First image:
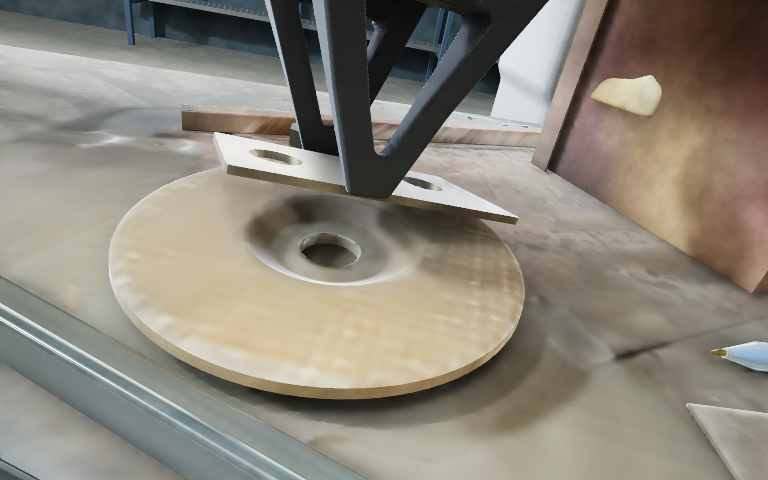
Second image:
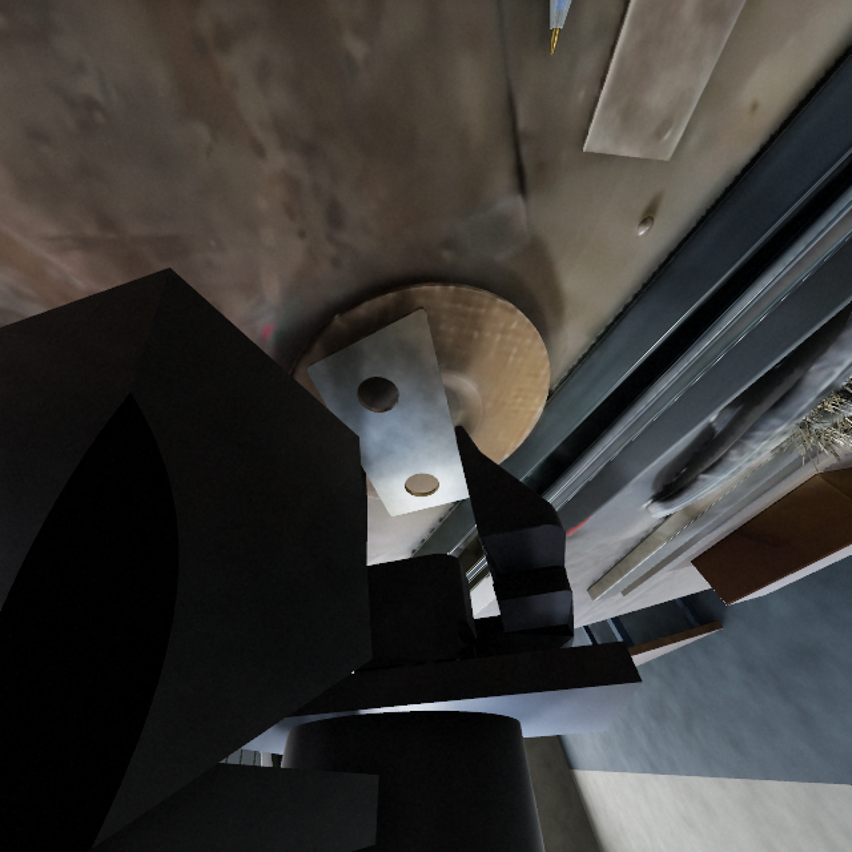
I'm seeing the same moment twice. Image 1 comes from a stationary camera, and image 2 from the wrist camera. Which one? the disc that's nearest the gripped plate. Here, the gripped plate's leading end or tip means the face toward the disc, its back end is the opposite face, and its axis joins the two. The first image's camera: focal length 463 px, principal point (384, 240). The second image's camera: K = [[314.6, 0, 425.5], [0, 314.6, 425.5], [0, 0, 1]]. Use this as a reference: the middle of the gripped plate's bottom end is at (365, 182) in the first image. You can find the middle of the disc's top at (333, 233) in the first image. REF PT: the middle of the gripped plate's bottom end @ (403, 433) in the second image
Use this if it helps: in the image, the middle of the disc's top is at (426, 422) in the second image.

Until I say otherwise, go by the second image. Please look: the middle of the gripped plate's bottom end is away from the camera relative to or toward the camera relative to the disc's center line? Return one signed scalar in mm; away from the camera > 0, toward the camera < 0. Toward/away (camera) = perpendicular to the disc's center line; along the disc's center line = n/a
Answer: -12.3

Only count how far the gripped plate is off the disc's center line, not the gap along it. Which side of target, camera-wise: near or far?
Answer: Near.

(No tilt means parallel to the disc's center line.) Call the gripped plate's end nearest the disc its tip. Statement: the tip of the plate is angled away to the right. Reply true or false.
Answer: true

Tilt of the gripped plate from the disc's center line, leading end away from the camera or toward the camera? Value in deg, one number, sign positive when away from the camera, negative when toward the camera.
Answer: 7.9

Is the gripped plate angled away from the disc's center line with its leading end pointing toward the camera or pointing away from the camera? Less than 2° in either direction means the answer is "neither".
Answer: away
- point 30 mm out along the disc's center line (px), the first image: (344, 156)
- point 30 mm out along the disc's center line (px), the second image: (440, 464)
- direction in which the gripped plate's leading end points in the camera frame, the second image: [-0.04, -0.61, 0.80]
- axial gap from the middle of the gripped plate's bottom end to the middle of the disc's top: 15.6 mm
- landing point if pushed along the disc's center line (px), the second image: (398, 412)
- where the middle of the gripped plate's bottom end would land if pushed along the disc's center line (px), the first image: (359, 217)

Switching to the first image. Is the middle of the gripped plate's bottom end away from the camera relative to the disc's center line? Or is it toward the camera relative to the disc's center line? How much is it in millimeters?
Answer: away, 15.2 mm
